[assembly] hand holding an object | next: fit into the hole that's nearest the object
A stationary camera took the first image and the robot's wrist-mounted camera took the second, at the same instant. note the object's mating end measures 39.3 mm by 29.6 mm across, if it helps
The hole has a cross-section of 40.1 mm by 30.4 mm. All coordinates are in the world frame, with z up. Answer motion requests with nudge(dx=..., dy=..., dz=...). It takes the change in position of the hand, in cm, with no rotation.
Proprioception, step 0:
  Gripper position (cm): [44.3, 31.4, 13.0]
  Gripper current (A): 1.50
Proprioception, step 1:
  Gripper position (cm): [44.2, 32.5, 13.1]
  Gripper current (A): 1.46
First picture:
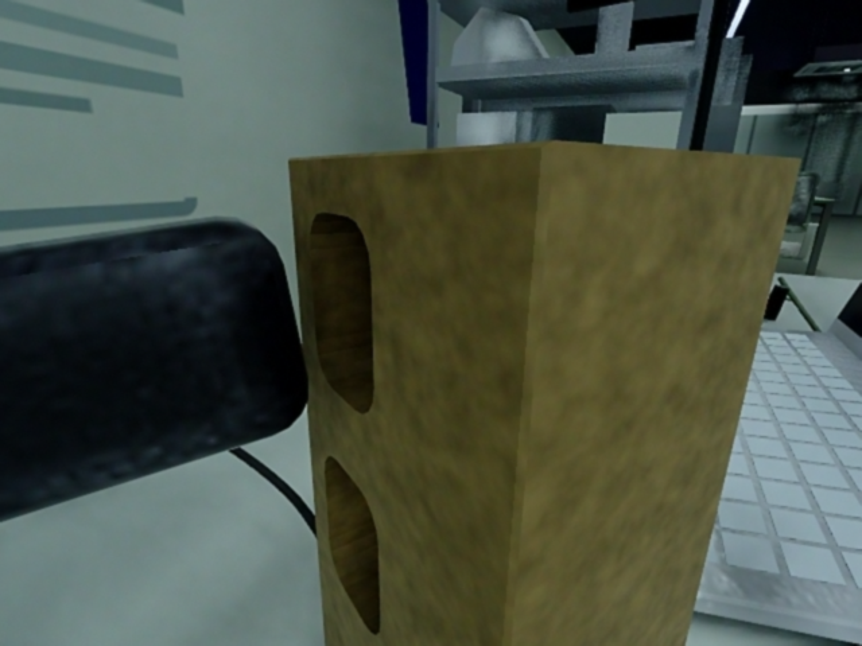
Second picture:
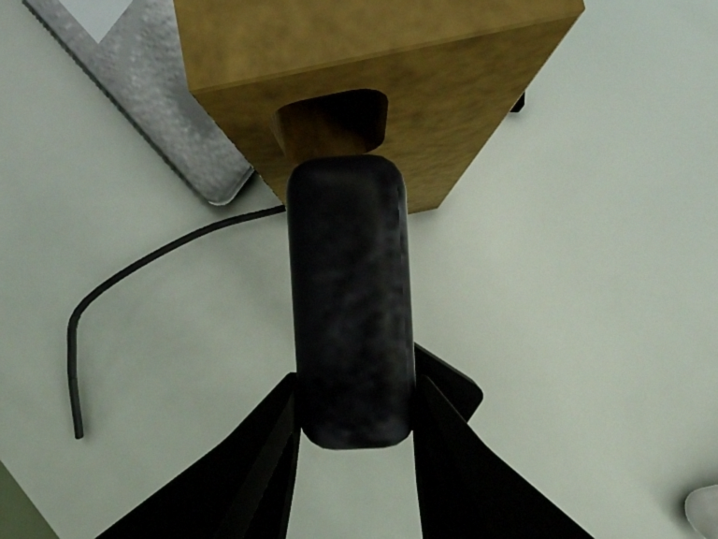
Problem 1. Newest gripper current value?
1.46 A
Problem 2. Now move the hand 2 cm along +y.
nudge(dx=0.0, dy=2.0, dz=0.0)
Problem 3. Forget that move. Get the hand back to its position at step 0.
nudge(dx=0.1, dy=-1.1, dz=-0.1)
